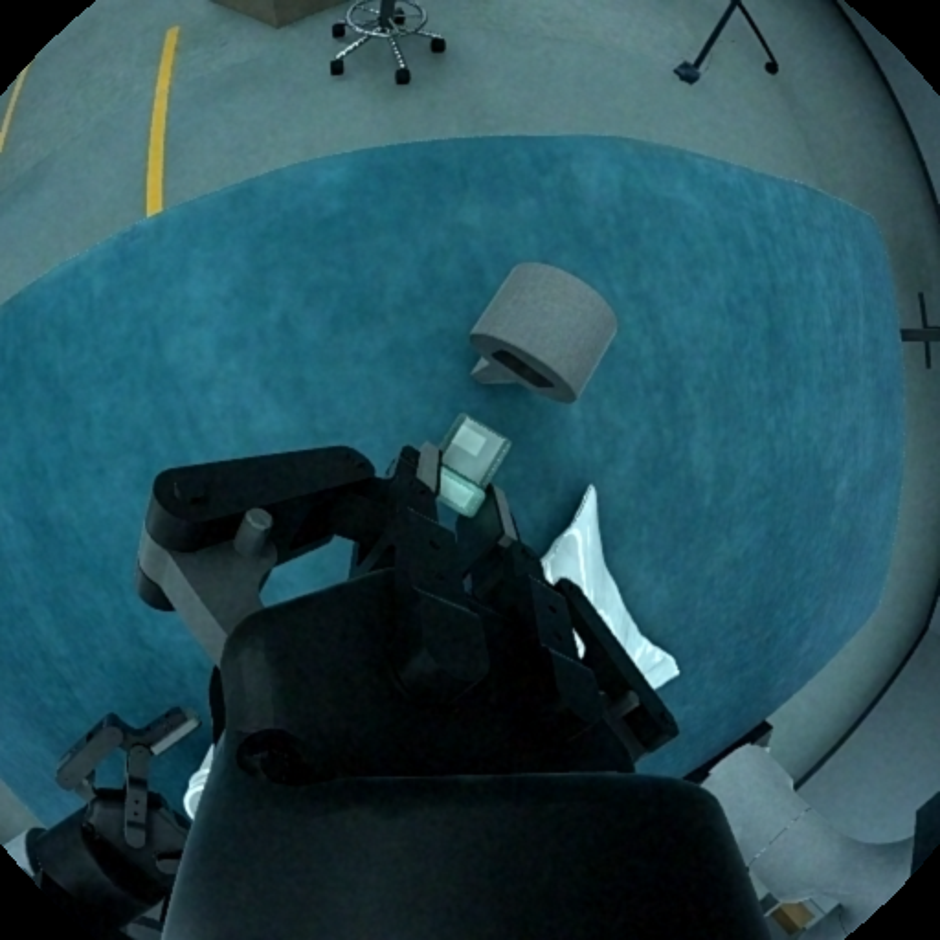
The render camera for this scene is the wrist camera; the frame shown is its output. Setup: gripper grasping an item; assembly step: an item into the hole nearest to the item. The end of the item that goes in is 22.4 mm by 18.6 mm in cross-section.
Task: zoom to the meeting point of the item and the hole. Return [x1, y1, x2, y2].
[400, 350, 620, 570]
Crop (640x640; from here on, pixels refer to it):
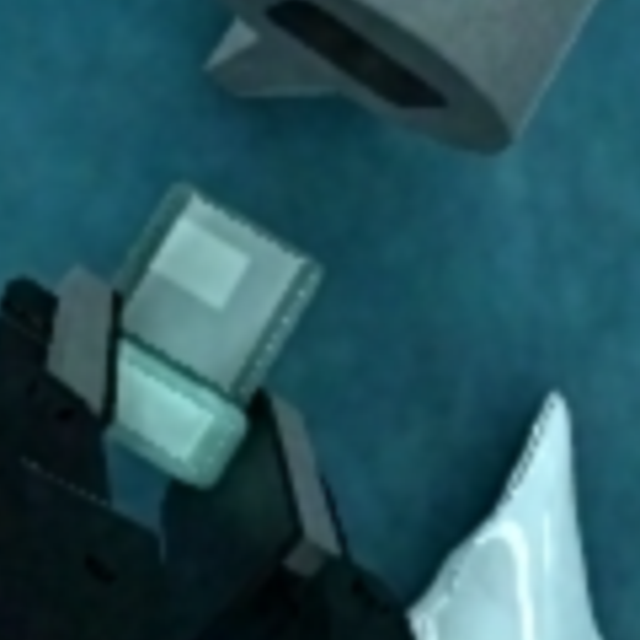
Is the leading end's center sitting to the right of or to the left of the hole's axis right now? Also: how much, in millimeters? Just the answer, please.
right, 0.1 mm
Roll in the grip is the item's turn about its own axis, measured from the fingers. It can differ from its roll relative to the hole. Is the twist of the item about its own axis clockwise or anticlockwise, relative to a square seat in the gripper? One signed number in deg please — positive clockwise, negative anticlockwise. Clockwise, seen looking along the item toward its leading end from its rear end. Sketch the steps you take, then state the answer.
Across its leading end, its midline runs from (176, 186) to (321, 274)
Square in the fingers, that would run from (179, 184) to (315, 275)
So it's rolled about 16° anticlockwise
Final answer: -16
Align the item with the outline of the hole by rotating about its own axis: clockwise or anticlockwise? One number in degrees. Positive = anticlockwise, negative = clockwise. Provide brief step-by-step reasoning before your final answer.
Across its leading end, its midline runs from (176, 186) to (321, 274)
Matched to the hole, that would run from (178, 184) to (316, 275)
So it's rolled about 15° anticlockwise
Final answer: -15
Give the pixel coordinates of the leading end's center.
(248, 230)
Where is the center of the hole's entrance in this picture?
(353, 56)
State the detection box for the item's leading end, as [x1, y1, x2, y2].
[175, 173, 330, 281]
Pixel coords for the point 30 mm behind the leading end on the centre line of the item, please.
(131, 427)
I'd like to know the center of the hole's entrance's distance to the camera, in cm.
16.6 cm
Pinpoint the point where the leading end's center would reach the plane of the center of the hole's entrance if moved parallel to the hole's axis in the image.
(356, 52)
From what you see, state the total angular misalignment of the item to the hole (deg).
4°
